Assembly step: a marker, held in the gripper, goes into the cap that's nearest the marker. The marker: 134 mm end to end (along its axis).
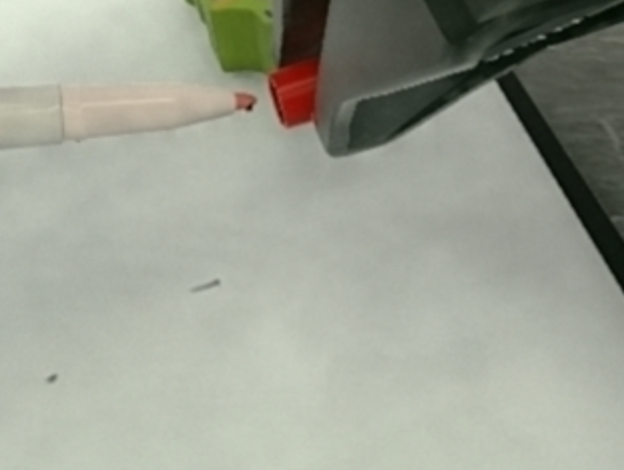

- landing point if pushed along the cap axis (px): [278, 94]
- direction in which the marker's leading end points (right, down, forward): [0.97, -0.06, 0.25]
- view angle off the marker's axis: 74 deg
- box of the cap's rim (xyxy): [268, 78, 284, 125]
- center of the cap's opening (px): [276, 101]
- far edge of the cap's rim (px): [273, 102]
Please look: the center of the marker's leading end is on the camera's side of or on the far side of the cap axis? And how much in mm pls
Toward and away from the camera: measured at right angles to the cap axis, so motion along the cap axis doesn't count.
Can't tell exactly from this view: probably between 14.0 mm to the camera's side and 3.0 mm to the camera's side. I'd look again from closer, or from another side.
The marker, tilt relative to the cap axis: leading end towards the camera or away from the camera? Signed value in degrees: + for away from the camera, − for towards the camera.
9
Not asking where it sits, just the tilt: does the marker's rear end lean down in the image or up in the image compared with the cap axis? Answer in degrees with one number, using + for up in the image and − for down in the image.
12
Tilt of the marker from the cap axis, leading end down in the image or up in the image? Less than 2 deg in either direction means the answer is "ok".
down
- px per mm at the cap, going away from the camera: 0.8
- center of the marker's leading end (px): [257, 100]
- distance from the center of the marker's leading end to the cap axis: 4.8 mm
